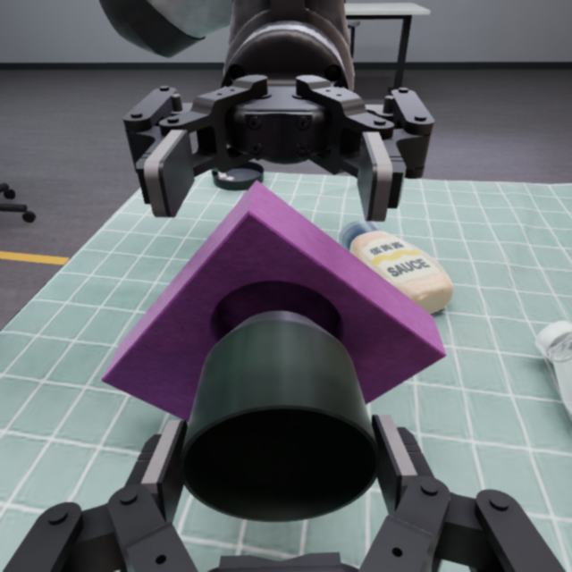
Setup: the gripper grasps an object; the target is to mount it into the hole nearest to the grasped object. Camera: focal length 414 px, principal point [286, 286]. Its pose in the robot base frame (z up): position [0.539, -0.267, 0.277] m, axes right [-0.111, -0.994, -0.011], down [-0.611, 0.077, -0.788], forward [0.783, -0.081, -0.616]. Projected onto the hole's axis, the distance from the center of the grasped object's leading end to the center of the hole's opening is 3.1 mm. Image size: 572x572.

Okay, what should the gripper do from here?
Swing the object's rear end 4° left and 4° to the far side, pivoting on its leading end. Move the object 1.2 mm left and 7.0 mm to the near side. Then push it straight in.

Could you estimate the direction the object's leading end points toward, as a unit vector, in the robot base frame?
[0.99, -0.08, -0.07]

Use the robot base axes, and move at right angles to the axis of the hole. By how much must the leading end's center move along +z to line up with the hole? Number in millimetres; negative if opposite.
7.1

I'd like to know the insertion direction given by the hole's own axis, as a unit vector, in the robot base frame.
[0.99, -0.16, 0.00]
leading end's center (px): [277, 348]
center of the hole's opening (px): [276, 333]
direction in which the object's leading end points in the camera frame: [-0.03, -0.56, 0.83]
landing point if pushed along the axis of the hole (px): [278, 343]
